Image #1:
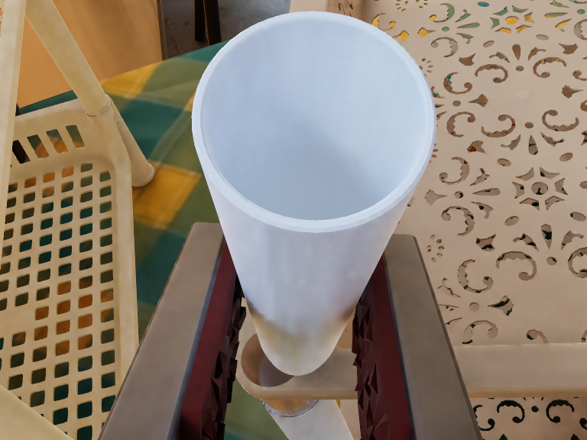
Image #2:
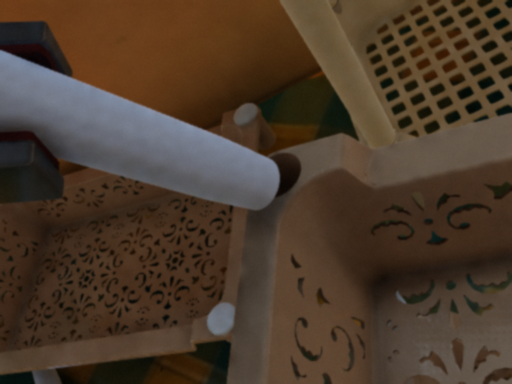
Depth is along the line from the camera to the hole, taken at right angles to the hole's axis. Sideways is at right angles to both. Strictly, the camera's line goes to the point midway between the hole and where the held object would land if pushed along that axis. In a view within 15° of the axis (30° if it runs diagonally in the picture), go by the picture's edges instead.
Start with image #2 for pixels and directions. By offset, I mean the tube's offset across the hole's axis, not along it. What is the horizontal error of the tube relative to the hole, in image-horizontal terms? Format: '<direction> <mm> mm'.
left 5 mm
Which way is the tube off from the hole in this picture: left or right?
left
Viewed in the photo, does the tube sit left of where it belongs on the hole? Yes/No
Yes
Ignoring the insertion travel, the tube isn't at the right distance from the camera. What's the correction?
Move it farther from the camera.
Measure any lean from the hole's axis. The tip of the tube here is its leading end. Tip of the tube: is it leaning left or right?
Right.
